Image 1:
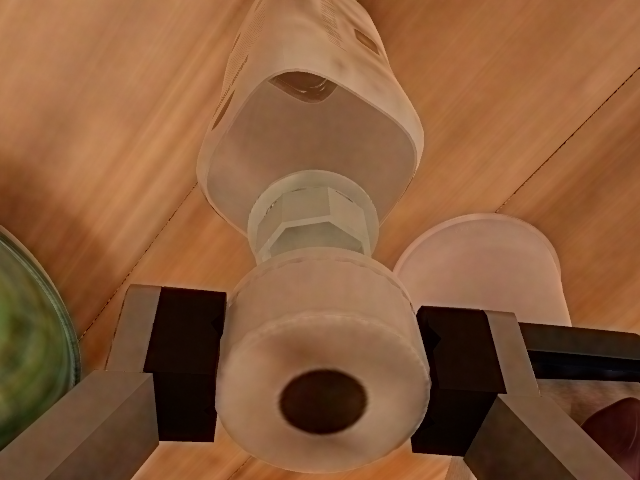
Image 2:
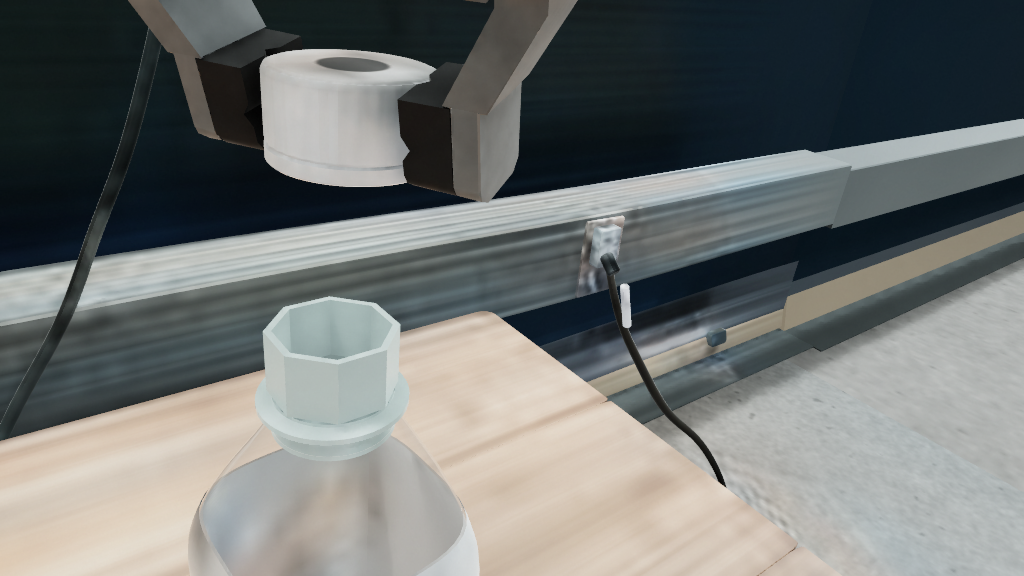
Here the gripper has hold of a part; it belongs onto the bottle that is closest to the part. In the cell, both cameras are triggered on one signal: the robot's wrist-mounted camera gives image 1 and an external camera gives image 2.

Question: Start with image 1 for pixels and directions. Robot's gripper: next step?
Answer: Shift the part 9.0 mm away from the camera. Then slide it straight on.
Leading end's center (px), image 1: (319, 326)
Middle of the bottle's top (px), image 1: (315, 267)
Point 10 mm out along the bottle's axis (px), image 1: (316, 294)
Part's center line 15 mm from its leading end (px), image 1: (322, 391)
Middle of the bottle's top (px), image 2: (333, 327)
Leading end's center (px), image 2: (353, 159)
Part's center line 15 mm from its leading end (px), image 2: (353, 78)
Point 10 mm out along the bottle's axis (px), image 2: (333, 282)
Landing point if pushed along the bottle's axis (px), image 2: (353, 307)
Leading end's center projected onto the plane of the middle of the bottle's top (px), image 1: (313, 231)
